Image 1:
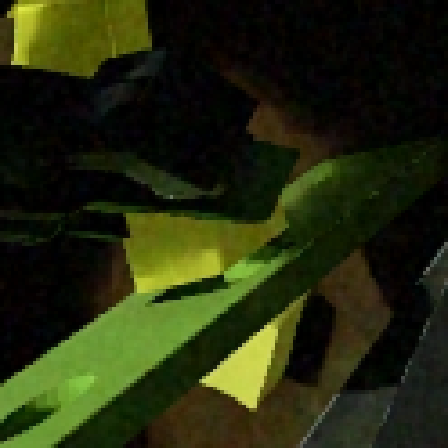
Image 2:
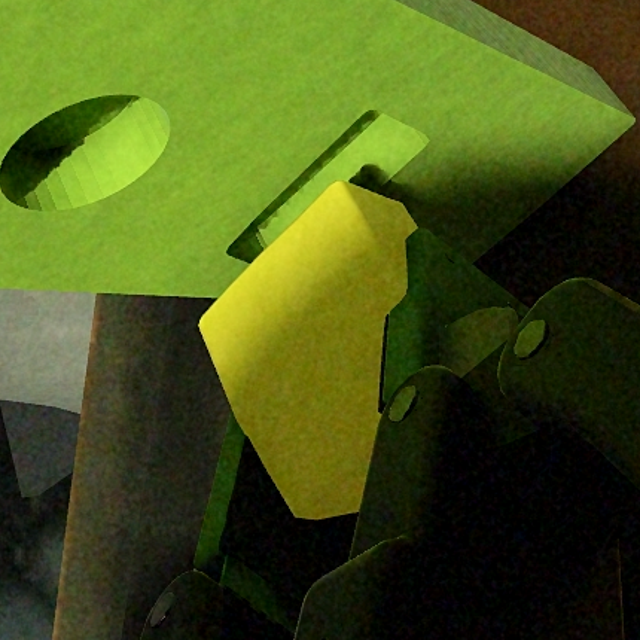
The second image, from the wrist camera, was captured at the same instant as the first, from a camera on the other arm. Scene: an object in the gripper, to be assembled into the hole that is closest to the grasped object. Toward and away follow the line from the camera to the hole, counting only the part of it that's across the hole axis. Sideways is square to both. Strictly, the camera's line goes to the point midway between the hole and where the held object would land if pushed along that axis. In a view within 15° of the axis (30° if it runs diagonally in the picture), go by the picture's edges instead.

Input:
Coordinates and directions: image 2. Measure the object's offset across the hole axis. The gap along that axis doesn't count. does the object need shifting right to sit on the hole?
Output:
yes

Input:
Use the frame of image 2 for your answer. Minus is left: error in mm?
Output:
-9.4 mm

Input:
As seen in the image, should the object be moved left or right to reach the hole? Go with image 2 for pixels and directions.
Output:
Right

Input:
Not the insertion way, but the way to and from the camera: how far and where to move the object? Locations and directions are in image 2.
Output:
2.5 mm farther from the camera

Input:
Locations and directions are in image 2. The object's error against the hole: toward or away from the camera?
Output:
Toward

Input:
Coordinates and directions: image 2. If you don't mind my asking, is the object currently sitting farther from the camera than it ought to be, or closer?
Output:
closer

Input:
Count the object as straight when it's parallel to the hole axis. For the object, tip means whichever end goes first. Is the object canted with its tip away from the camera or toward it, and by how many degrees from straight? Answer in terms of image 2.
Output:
Tip away from the camera, 3.5°

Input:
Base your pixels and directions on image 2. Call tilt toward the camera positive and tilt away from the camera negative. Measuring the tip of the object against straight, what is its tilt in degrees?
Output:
-3.5°

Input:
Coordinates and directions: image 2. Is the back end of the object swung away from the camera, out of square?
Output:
No
